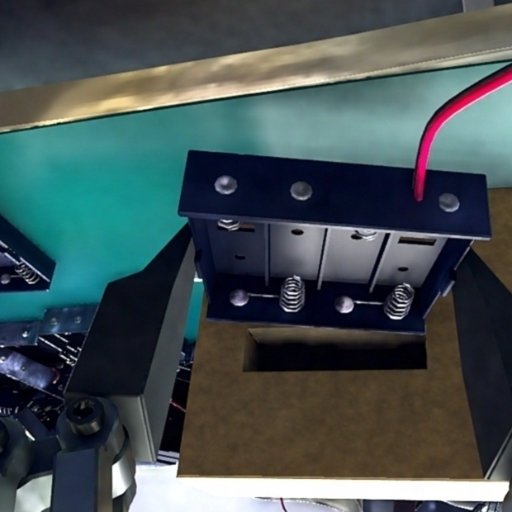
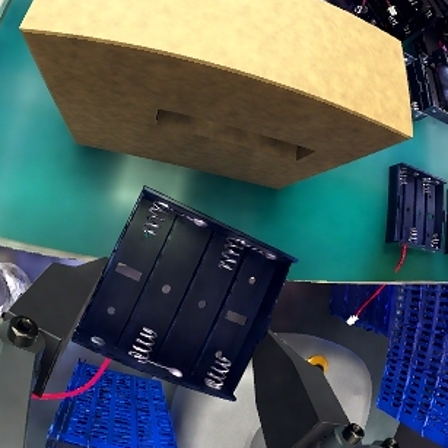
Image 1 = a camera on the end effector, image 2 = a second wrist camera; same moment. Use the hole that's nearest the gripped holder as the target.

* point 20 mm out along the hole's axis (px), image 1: x=324, y=325
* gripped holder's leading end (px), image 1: x=317, y=304
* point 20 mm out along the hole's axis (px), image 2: x=228, y=186
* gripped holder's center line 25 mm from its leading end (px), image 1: x=324, y=265
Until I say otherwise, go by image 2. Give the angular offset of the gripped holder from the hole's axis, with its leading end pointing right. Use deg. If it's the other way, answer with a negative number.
+13
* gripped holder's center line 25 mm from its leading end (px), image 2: x=193, y=288
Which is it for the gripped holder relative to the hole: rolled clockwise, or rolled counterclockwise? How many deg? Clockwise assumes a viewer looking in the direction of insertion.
0°
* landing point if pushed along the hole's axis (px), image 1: x=334, y=346
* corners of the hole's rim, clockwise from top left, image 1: x=246, y=328, x=425, y=323, x=427, y=369, x=242, y=372
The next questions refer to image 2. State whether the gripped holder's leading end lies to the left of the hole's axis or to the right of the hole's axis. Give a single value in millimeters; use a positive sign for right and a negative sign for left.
-0.4
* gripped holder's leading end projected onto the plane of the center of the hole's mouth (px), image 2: x=235, y=136
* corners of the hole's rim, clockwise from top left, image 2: x=158, y=108, x=316, y=151, x=296, y=160, x=154, y=124
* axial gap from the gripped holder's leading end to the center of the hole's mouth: 34.7 mm
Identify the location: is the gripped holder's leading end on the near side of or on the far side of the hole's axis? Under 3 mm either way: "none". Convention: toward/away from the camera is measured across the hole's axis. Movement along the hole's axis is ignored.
none
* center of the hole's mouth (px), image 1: x=333, y=348
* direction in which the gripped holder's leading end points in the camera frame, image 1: [-0.08, 0.43, 0.90]
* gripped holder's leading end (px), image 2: x=221, y=225
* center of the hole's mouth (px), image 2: x=236, y=136
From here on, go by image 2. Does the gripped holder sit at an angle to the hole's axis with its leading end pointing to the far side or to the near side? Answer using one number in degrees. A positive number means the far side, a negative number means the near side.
+6
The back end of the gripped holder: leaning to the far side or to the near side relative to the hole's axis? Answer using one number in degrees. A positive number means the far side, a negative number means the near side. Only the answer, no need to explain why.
-6
